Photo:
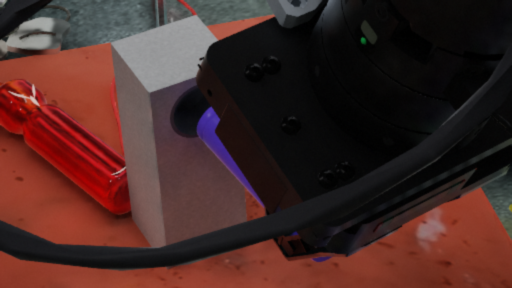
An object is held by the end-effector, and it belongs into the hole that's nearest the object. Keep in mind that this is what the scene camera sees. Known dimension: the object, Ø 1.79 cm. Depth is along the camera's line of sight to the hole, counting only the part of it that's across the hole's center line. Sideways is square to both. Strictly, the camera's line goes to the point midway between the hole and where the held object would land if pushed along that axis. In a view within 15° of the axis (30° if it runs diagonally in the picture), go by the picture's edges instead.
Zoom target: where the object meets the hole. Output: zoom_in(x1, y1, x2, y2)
zoom_in(120, 30, 260, 170)
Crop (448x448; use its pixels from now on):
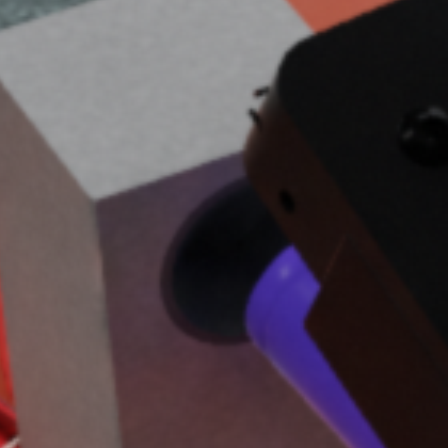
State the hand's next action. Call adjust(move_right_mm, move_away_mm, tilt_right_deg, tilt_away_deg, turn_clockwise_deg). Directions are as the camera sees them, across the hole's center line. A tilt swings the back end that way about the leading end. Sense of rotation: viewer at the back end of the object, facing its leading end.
adjust(-2.9, -5.1, -3, -14, 0)
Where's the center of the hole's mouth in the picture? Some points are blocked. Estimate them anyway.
(255, 258)
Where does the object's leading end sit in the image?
(306, 280)
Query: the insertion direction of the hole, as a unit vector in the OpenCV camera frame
[-0.45, -0.55, 0.70]
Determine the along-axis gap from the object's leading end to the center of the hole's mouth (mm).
3 mm
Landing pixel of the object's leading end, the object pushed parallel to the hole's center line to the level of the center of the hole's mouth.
(296, 267)
